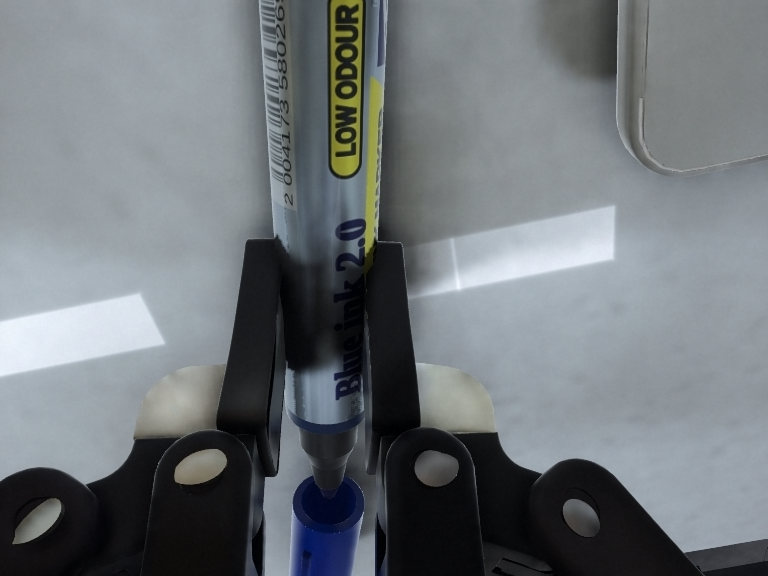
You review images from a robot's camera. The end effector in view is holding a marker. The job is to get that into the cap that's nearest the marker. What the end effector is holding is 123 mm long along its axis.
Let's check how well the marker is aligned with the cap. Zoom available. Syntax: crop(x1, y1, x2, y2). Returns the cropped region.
crop(230, 390, 370, 530)
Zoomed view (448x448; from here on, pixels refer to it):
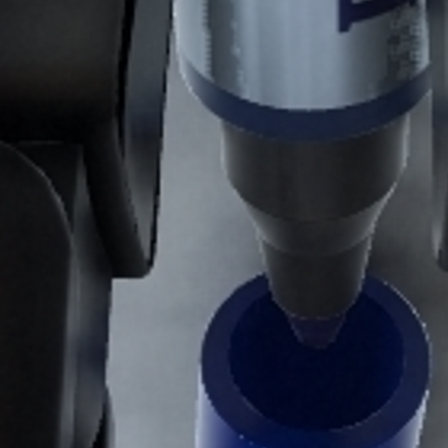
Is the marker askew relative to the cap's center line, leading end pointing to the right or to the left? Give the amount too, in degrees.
right, 5 degrees
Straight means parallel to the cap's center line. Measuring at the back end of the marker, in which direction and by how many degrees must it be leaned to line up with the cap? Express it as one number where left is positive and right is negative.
-5°
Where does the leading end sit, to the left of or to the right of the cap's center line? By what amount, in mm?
0 mm
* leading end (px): (316, 342)
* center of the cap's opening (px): (317, 353)
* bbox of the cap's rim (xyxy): [227, 280, 404, 431]
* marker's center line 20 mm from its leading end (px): (315, 159)
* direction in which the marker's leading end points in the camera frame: [-0.05, 0.85, 0.53]
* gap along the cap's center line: 1 mm
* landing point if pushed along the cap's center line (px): (315, 350)
